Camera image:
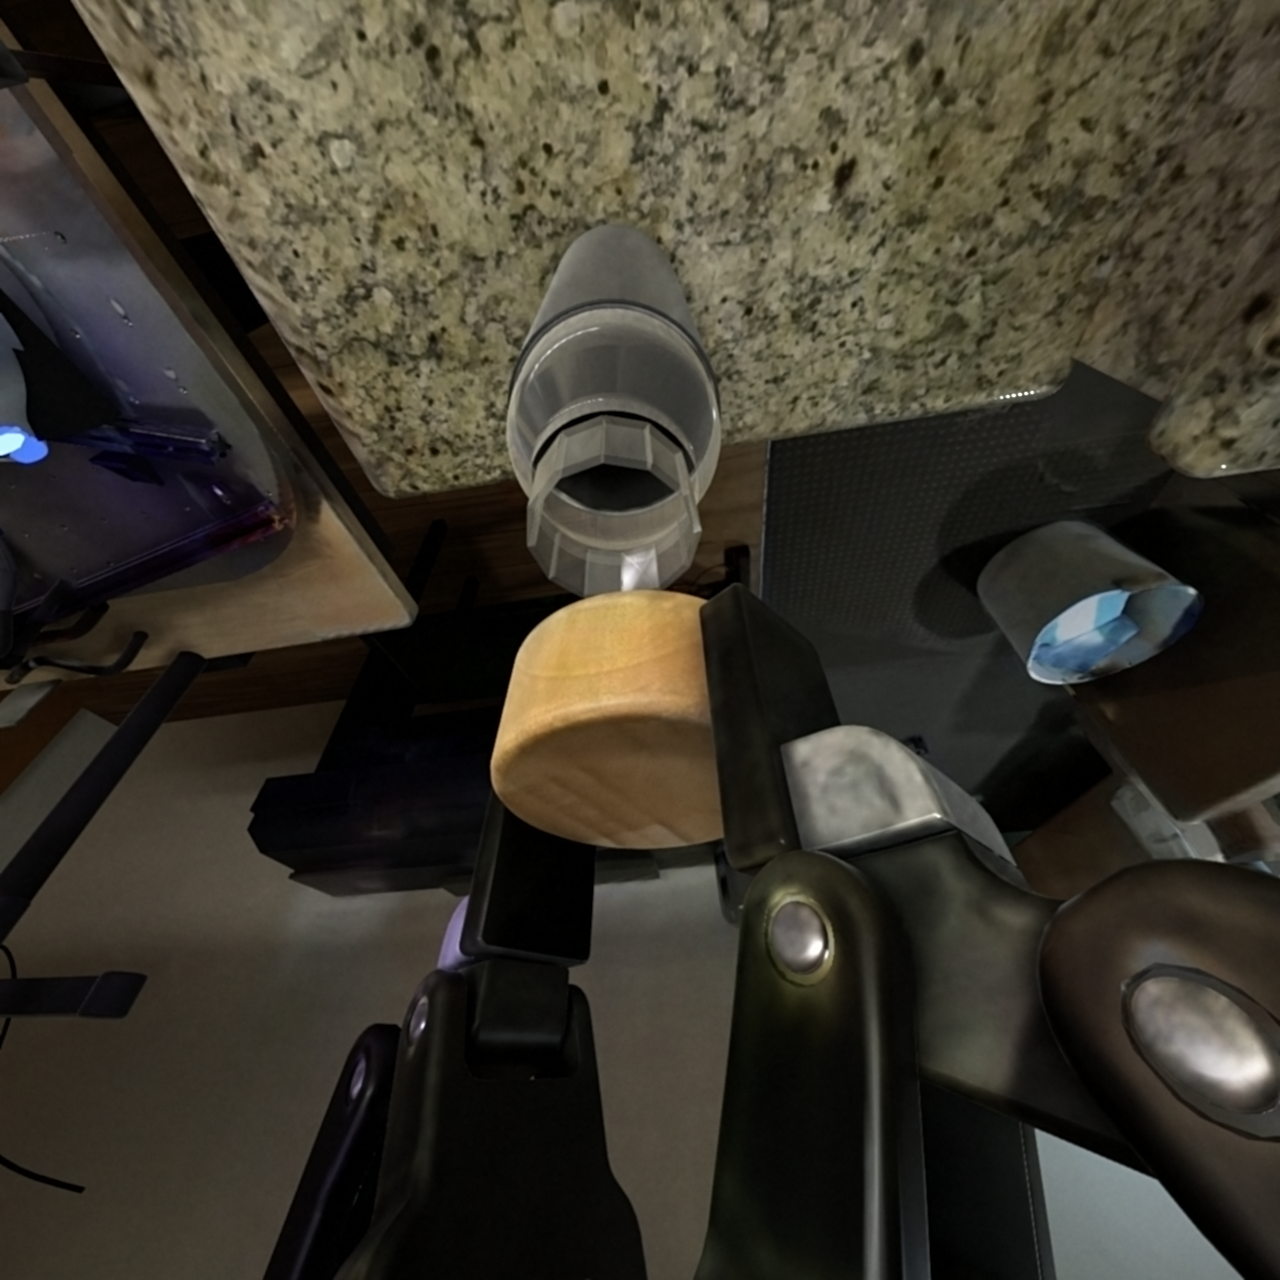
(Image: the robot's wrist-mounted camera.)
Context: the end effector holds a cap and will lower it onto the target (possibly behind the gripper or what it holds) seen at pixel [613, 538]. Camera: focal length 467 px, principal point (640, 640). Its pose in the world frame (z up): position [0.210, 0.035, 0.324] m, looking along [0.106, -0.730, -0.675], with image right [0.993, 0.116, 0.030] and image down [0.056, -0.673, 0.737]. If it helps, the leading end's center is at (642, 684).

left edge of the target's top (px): (525, 539)
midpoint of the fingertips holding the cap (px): (636, 692)
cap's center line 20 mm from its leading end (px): (643, 778)
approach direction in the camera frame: [-0.03, -0.74, 0.67]
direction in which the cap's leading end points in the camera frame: [0.00, -0.72, 0.69]
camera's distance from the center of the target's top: 11.8 cm
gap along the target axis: 41.1 mm
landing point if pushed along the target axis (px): (637, 555)
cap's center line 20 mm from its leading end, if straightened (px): (646, 779)
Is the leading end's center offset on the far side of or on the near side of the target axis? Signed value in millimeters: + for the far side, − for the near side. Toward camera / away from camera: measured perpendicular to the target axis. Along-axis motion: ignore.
5.3
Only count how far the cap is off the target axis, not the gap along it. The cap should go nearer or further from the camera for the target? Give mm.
Nearer, 5.3 mm.
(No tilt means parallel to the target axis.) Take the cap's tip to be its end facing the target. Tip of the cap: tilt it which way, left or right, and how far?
2° to the left
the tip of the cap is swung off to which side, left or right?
right
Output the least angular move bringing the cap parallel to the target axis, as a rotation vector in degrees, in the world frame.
[1, 2, 0]
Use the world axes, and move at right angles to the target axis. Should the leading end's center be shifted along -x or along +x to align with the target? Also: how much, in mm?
-x, 6.5 mm
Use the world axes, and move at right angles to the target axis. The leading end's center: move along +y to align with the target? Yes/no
yes
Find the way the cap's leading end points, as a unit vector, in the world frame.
[0.03, -0.02, -1.00]
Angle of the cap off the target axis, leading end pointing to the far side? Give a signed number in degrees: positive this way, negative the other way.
1
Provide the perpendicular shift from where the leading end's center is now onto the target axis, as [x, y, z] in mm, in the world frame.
[-6.5, 4.6, 0.0]
